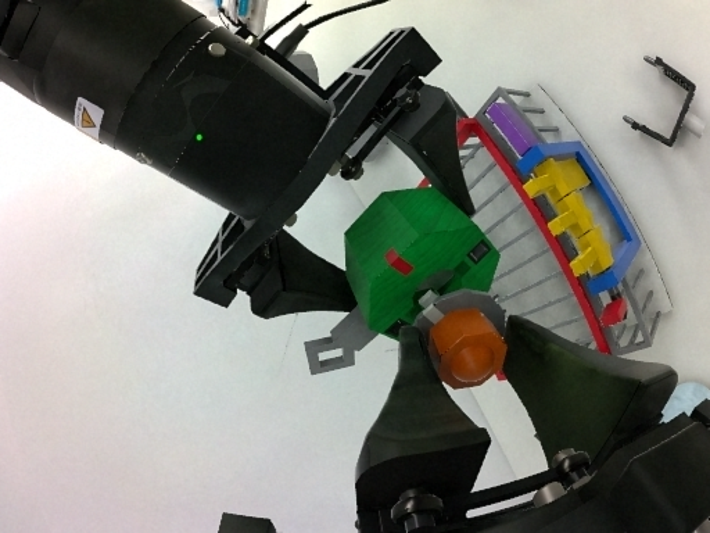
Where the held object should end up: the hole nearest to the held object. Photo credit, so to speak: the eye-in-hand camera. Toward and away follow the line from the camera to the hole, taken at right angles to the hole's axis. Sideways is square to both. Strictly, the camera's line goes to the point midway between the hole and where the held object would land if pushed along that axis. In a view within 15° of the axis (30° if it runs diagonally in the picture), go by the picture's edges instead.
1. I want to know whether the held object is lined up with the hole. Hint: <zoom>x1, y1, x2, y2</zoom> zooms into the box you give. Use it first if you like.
<zoom>360, 240, 570, 450</zoom>
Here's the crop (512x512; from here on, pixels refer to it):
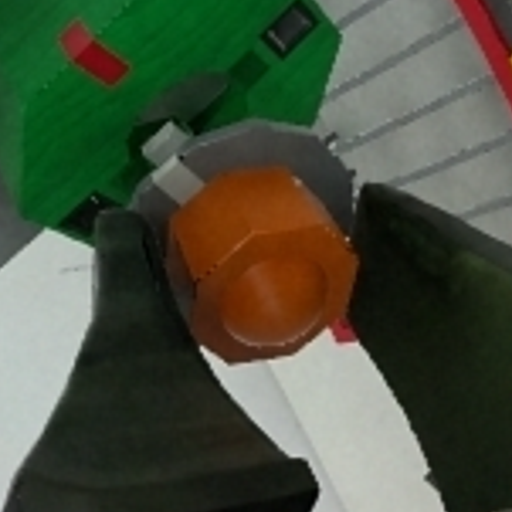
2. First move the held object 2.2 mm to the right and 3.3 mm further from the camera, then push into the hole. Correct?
No. That move goes the wrong way. Tilt the held object's tail end 4 degrees to the right and 20 degrees further from the camera, pivoting on its leading end. Move the held object 2.2 mm to the right and 3.3 mm nearer to the camera. Then slide it straight in.
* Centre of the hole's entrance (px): (189, 125)
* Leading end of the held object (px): (217, 185)
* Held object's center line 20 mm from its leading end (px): (251, 252)
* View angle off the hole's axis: 53 degrees
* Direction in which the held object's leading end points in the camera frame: [-0.03, -0.40, 0.92]
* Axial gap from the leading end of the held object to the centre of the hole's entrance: 12.4 mm
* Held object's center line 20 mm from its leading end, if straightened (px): (273, 268)
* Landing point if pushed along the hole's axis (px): (185, 141)
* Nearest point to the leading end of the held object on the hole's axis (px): (221, 170)
